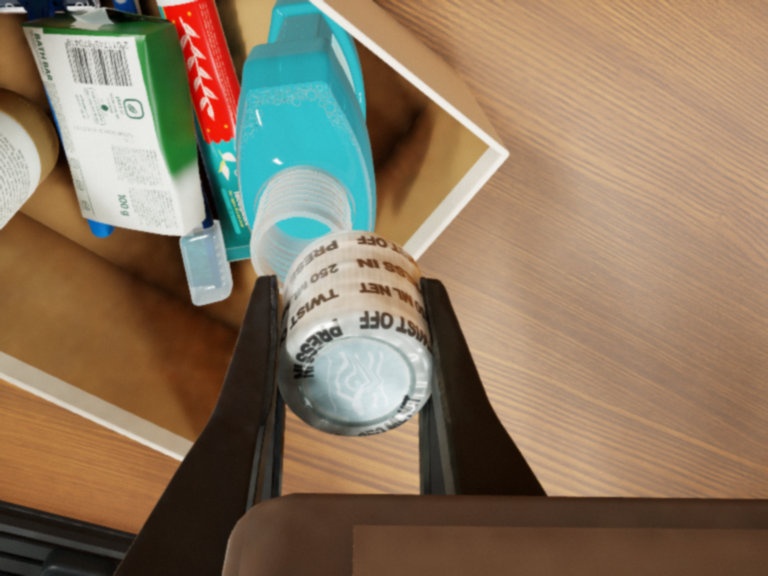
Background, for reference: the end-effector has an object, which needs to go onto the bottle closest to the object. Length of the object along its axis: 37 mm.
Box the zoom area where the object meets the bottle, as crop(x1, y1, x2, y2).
crop(160, 130, 520, 490)
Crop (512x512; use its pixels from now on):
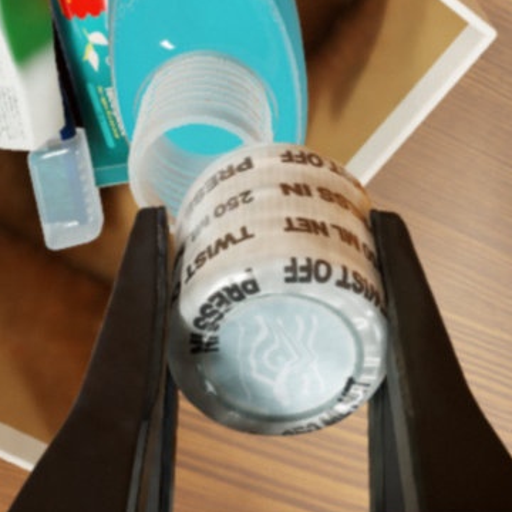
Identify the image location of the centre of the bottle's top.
[199, 179]
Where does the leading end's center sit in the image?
[275, 219]
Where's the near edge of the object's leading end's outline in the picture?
[280, 136]
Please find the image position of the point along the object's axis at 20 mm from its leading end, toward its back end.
[277, 288]
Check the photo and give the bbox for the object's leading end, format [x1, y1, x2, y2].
[183, 137, 367, 294]
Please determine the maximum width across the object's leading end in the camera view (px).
184
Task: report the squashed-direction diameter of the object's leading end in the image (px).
156
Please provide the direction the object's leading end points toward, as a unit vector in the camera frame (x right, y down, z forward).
[-0.05, -0.52, 0.85]
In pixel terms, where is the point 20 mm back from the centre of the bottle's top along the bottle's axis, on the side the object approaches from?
[193, 244]
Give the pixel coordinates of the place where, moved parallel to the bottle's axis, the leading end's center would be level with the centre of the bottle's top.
[275, 211]
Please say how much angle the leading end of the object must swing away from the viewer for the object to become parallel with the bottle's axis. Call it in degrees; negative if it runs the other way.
0
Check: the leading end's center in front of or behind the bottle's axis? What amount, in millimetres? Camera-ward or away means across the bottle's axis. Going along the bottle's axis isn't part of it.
5.6 mm behind
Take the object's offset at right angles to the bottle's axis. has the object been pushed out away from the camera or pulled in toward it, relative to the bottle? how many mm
pushed out away from the camera, 5.6 mm
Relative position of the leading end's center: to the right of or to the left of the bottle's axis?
Right
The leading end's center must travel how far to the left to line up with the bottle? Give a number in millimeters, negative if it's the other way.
12.9
